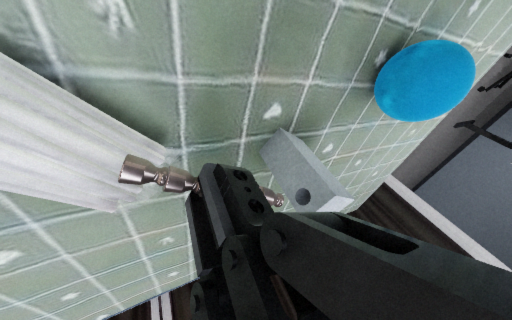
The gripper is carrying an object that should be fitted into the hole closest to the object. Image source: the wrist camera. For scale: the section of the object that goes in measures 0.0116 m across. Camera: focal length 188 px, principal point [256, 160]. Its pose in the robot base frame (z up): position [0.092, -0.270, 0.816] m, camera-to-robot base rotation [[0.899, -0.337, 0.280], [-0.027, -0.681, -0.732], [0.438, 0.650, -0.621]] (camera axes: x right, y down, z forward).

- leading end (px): [279, 200]
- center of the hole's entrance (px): [302, 196]
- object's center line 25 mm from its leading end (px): [243, 193]
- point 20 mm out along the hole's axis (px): [286, 194]
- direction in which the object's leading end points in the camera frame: [0.83, 0.26, 0.49]
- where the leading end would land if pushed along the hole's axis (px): [303, 202]
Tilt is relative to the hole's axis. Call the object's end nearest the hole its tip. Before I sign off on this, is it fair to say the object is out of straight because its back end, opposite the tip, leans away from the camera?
Yes
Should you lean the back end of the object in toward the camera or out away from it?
toward
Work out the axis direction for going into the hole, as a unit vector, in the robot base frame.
[0.73, -0.68, 0.00]
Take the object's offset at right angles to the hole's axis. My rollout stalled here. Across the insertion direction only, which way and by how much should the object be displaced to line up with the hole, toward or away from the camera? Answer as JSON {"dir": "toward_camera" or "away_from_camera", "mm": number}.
{"dir": "away_from_camera", "mm": 1}
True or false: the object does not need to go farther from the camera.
False
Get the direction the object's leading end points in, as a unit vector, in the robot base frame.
[0.80, -0.56, 0.23]
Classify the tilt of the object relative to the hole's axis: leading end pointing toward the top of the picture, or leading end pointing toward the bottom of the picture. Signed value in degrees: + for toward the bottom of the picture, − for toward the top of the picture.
+4
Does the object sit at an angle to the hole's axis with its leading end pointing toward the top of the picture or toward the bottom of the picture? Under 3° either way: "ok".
down
